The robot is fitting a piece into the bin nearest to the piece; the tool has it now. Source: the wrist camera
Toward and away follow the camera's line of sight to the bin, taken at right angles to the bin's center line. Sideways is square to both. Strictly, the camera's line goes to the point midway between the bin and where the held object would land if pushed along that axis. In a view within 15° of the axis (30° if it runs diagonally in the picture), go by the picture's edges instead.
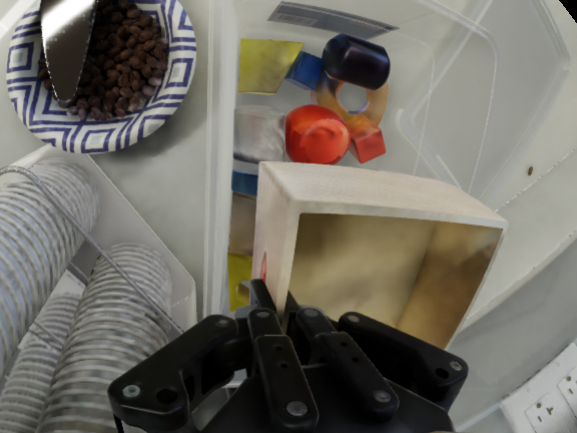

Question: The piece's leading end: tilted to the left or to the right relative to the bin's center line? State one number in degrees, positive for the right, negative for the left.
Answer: -1
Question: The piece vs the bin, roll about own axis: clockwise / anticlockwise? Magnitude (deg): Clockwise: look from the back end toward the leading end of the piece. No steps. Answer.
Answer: 2 deg anticlockwise
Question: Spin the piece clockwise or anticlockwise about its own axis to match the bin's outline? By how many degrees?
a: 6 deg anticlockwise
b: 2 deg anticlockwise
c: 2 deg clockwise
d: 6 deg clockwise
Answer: c
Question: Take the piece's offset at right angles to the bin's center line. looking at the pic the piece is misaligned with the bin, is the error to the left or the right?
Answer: to the left
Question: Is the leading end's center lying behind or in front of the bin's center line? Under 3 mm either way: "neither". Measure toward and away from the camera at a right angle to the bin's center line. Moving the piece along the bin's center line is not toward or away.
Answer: behind
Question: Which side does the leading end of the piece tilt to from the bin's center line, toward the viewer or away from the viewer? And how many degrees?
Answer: 0 deg
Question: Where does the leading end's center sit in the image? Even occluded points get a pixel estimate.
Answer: (347, 263)
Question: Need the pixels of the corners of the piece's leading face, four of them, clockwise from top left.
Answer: (258, 161), (446, 180), (394, 328), (245, 339)
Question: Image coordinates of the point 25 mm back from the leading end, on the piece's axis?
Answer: (362, 285)
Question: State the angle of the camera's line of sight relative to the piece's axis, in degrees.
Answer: 41
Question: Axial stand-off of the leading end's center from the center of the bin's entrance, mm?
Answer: 8 mm
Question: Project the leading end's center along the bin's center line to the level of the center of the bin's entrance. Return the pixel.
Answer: (343, 257)
